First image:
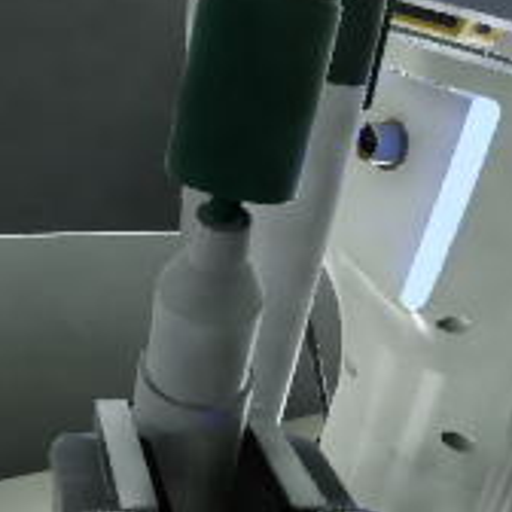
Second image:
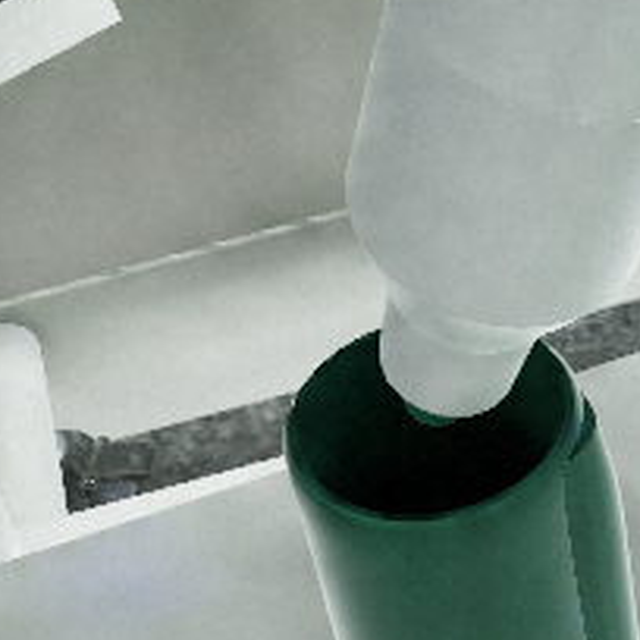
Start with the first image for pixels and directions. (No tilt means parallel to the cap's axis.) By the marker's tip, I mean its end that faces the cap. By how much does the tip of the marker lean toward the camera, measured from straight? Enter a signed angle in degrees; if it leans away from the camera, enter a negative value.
20.4°
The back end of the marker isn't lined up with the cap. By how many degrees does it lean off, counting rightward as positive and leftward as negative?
+2.2°
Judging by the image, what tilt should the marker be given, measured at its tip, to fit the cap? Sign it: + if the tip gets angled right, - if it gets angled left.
2.2°
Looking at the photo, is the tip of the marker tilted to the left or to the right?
To the left.
